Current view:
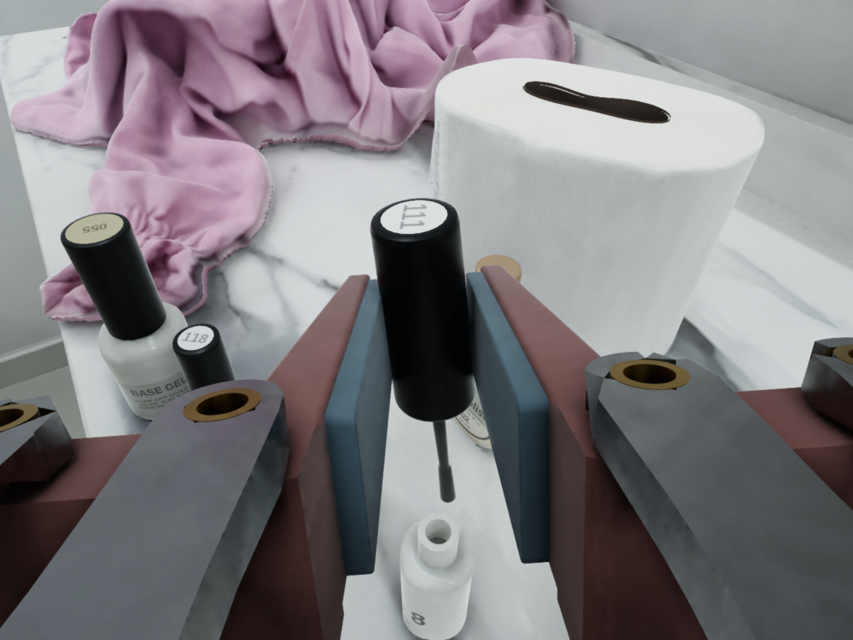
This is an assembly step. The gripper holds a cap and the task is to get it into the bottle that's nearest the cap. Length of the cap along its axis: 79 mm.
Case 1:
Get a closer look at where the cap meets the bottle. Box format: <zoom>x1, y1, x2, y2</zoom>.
<zoom>340, 400, 510, 570</zoom>
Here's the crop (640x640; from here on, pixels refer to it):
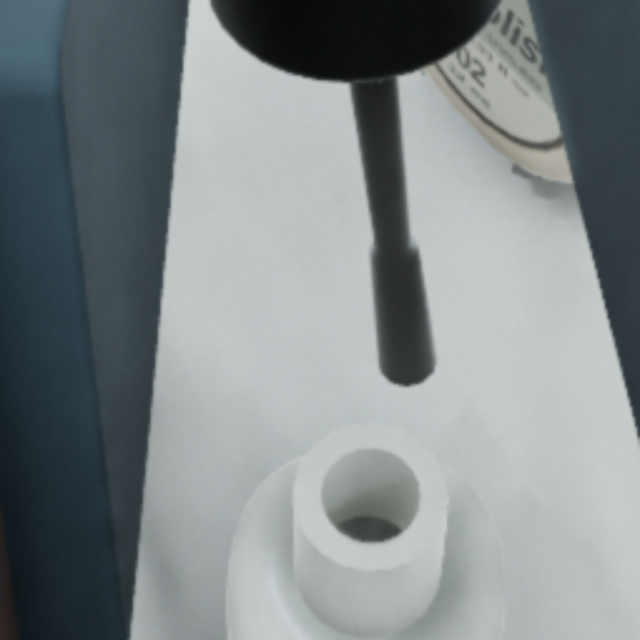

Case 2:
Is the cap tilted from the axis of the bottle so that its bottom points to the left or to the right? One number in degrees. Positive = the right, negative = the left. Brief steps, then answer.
Bottom at (407, 360)
30 mm back along its center line: (370, 60)
If it were straight, that would be at (425, 84)
The difference has a component of 56.4 px to the left
At about 17.52 px/mm, that's 56.4 / 17.52 = 3.2 mm
Its rear end leans asin(3.2 / 30) = 6° that way, so its bottom points to the right
So: 6

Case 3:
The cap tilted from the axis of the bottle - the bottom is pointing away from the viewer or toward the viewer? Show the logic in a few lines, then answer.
If it were straight, the cap would be seen about 30° from end-on
It's seen about 34° from end-on
Its rear end leans 34 - 30 = 4° away from the viewer, so its bottom points toward the viewer
So: Toward

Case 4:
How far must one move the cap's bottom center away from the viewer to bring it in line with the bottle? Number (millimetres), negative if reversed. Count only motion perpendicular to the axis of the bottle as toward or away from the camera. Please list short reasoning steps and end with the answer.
Bottom at (407, 360), bottle at (370, 494)
Gap along the axis ≈ 18.0 mm
Pushed straight in, it lands at (398, 490)
Its miss has a component of 6.7 px away from the viewer
Scale that way ≈ 13.21 px/mm
Offset = 6.7 / 13.21 = 0.5 mm
So: -0.5

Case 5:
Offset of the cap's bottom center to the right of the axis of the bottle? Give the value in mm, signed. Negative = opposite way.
2.0

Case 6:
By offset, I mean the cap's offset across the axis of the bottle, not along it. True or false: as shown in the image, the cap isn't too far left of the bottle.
True
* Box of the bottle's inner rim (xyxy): [321, 448, 420, 543]
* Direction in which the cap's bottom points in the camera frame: [0.09, 0.77, 0.63]
